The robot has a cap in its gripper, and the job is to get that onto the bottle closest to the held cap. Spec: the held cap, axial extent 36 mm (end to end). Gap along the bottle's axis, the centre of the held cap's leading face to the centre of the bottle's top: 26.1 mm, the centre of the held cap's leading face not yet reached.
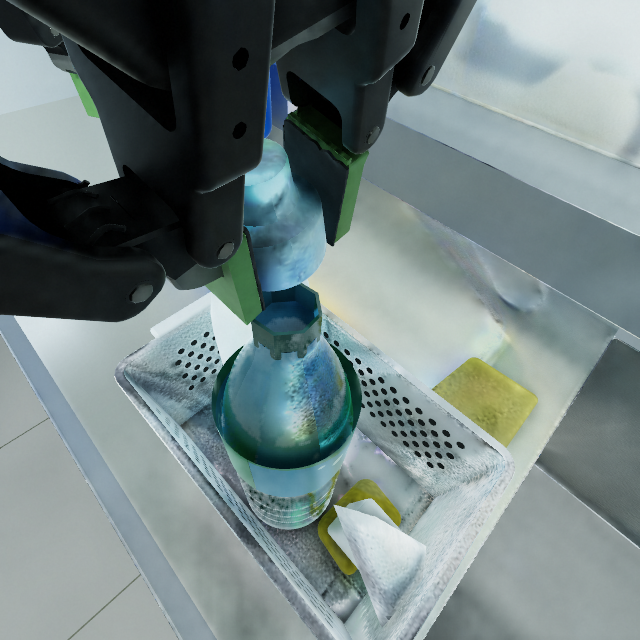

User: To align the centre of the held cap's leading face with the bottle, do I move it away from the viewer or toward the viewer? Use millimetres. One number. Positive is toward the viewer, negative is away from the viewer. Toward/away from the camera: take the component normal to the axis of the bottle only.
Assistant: +2.6

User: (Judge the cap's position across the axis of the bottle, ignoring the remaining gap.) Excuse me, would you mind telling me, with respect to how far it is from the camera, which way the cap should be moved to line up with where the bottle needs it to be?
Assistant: Nearer the camera

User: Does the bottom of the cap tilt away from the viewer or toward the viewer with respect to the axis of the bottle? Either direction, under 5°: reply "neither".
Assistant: away

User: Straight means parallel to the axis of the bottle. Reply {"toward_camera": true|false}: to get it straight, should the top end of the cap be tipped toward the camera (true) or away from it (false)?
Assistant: {"toward_camera": false}

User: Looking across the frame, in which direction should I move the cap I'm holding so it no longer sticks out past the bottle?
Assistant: To the right.

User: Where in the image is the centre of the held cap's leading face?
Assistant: (275, 250)

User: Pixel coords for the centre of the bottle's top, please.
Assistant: (285, 306)

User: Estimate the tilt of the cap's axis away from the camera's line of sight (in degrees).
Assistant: 42°

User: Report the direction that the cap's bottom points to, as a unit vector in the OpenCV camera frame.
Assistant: [0.08, 0.50, 0.86]

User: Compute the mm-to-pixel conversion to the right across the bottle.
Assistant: 2.6

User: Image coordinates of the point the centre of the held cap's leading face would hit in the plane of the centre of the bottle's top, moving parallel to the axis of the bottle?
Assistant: (277, 301)

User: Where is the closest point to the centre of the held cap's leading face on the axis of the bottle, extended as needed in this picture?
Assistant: (284, 255)

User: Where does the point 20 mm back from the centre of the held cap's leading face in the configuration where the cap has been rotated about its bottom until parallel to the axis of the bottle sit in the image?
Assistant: (272, 199)
